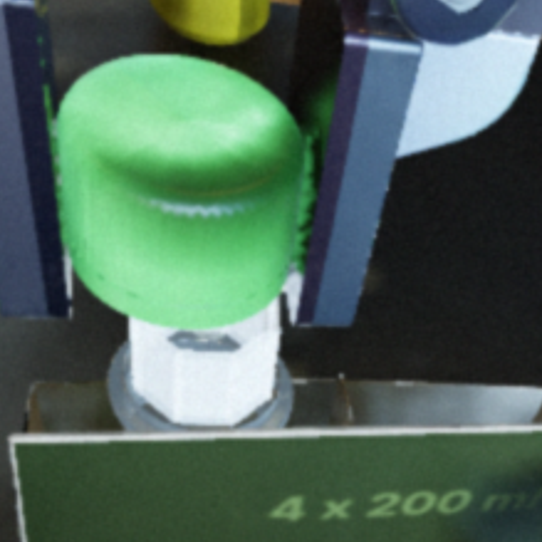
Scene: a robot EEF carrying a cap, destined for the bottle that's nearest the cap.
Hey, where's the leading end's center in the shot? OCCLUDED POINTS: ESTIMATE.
[181, 250]
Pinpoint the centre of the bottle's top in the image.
[206, 304]
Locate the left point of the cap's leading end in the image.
[68, 237]
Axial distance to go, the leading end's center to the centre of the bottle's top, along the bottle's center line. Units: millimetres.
10.6 mm
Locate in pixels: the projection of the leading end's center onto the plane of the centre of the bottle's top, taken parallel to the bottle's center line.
[180, 316]
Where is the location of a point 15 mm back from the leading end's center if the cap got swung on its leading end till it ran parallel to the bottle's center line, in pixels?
[184, 137]
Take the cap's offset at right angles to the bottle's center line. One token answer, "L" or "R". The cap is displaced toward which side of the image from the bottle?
L
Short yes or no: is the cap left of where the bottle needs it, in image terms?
Yes
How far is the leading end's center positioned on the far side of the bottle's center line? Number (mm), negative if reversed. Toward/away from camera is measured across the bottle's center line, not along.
-2.6
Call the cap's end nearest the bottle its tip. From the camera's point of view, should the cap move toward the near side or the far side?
Toward the far side.
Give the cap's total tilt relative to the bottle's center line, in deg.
1°
